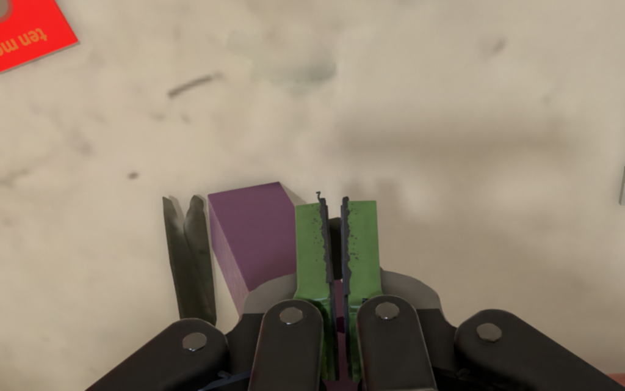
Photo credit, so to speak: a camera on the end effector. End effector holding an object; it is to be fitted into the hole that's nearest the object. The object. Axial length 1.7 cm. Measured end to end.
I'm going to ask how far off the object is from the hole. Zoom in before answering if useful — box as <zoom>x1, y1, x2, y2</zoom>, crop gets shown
<zoom>250, 190, 440, 380</zoom>
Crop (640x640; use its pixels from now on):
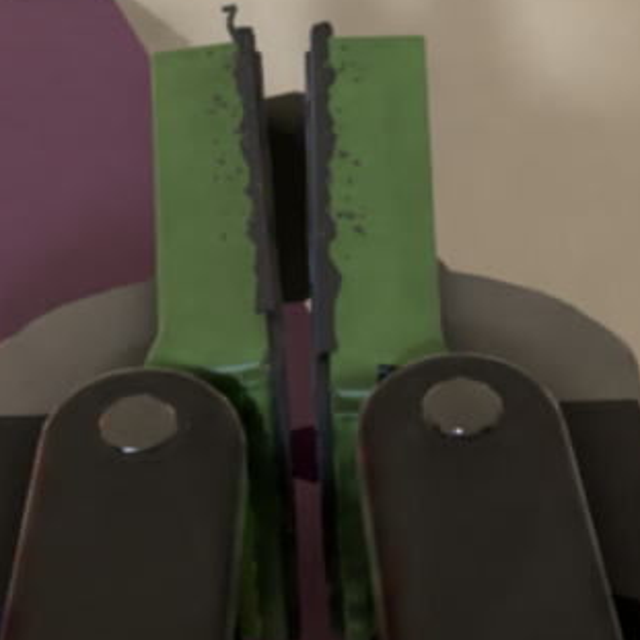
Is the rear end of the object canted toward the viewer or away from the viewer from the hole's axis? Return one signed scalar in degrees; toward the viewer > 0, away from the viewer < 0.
-7
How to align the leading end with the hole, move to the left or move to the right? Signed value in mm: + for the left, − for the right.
-3
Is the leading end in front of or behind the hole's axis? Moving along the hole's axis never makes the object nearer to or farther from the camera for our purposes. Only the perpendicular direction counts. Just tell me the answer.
behind
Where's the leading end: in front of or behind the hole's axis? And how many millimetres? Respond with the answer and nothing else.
2 mm behind
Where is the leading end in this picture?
[288, 292]
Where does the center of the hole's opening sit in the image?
[314, 453]
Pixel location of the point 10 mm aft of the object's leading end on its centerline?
[292, 183]
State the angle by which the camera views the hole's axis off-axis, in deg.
45
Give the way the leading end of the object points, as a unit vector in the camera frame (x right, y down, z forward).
[-0.02, 0.90, 0.44]
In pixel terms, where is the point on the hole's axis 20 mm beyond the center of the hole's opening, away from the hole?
[325, 266]
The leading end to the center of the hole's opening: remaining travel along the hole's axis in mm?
16 mm
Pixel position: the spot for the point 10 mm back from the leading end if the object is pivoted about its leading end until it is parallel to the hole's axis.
[293, 192]
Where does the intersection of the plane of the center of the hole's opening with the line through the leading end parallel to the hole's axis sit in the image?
[280, 436]
